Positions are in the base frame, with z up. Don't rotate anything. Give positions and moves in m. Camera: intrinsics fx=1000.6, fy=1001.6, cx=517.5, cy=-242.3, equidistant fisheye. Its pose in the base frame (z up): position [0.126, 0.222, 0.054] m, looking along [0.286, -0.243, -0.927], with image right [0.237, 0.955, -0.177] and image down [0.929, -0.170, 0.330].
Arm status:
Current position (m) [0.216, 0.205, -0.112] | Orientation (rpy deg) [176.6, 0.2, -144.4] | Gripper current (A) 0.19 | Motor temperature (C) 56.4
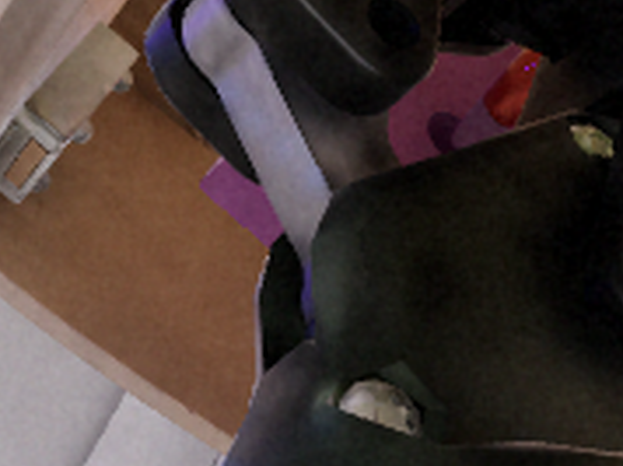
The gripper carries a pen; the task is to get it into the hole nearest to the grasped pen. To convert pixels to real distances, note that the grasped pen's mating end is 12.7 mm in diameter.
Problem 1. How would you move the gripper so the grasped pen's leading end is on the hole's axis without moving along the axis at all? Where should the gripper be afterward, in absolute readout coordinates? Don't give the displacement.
[0.216, 0.205, -0.116]
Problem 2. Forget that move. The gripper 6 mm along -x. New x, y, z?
[0.210, 0.205, -0.112]
